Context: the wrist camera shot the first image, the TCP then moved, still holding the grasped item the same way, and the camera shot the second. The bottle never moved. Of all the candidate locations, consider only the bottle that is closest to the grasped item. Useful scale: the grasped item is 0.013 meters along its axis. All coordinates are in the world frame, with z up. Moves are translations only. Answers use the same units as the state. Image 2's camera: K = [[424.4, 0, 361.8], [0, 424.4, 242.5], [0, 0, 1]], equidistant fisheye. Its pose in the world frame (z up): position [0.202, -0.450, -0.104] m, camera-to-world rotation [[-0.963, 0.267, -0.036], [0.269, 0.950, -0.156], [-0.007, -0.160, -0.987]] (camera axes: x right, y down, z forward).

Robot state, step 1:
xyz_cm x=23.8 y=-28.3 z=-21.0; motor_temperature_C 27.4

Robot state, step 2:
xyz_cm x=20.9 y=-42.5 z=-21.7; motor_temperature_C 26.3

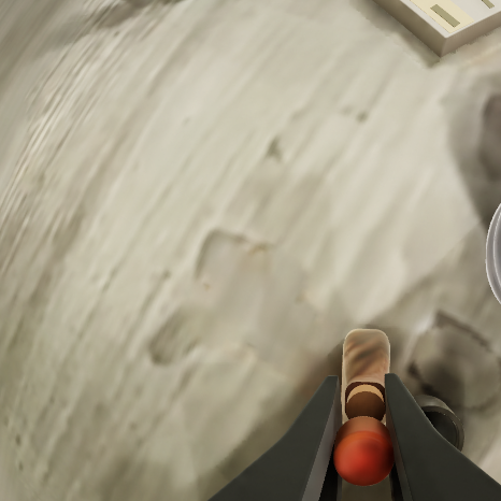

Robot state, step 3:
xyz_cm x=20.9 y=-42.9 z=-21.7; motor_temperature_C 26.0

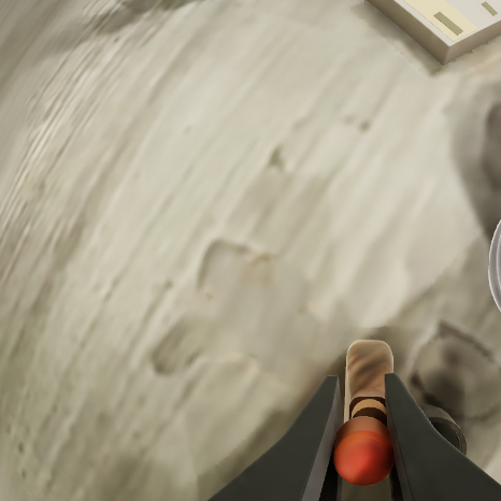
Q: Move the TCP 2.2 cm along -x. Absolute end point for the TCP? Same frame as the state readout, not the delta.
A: x=18.7 y=-42.9 z=-21.7
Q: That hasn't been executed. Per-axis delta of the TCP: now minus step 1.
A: x=-2.9 y=-14.6 z=-0.7
